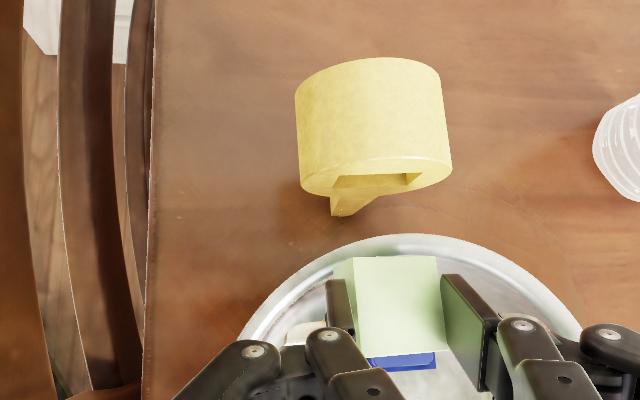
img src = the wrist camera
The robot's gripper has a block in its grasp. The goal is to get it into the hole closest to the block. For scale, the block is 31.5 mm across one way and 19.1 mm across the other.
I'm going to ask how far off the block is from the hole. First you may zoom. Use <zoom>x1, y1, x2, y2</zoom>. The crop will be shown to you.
<zoom>210, 70, 540, 400</zoom>
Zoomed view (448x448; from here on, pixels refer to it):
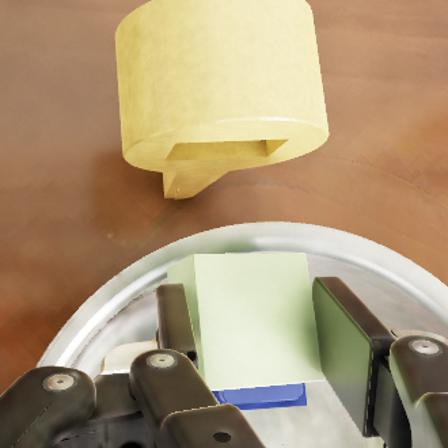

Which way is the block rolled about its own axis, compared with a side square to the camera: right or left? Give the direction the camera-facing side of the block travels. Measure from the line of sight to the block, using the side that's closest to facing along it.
right

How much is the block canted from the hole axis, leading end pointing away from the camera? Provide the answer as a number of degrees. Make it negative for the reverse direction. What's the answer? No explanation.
4

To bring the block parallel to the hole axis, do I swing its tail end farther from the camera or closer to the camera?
farther

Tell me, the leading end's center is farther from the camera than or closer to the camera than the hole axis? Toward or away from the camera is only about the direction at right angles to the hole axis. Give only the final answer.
closer

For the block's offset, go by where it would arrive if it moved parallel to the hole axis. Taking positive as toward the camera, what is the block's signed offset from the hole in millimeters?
+13 mm

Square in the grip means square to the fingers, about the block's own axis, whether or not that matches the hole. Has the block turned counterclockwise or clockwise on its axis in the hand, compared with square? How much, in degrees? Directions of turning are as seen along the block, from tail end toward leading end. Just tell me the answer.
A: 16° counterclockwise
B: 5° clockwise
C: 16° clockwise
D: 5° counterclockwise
C

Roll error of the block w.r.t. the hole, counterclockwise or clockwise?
clockwise

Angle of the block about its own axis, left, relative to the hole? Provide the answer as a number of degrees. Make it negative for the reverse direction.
-11
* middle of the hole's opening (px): [224, 150]
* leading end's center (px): [234, 259]
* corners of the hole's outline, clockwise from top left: [175, 143], [289, 138], [267, 156], [164, 161]
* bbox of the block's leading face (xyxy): [166, 252, 306, 267]
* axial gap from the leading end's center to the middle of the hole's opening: 33 mm
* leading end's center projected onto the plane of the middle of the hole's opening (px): [222, 139]
